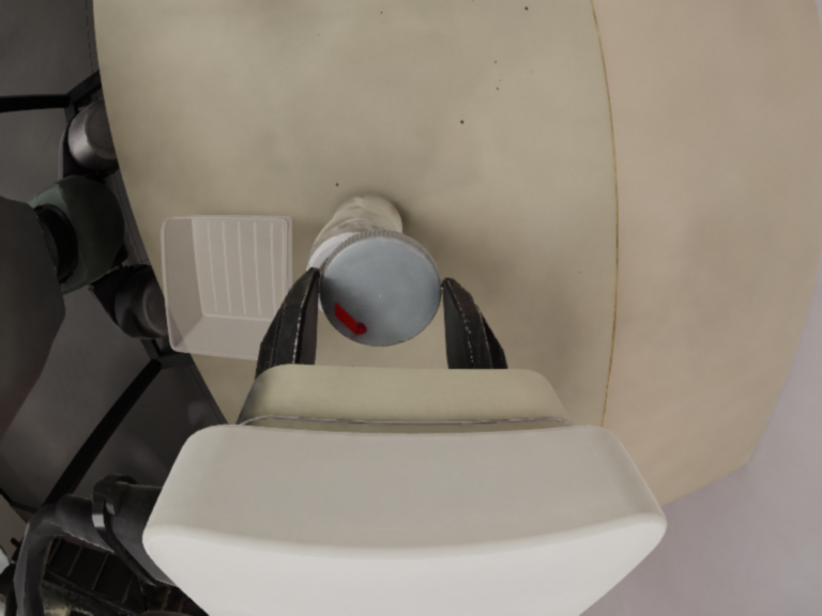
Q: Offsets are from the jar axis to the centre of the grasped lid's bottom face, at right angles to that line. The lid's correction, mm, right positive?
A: -12.2 mm
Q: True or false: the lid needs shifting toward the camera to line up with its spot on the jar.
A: False
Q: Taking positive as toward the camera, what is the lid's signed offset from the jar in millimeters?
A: +5.5 mm
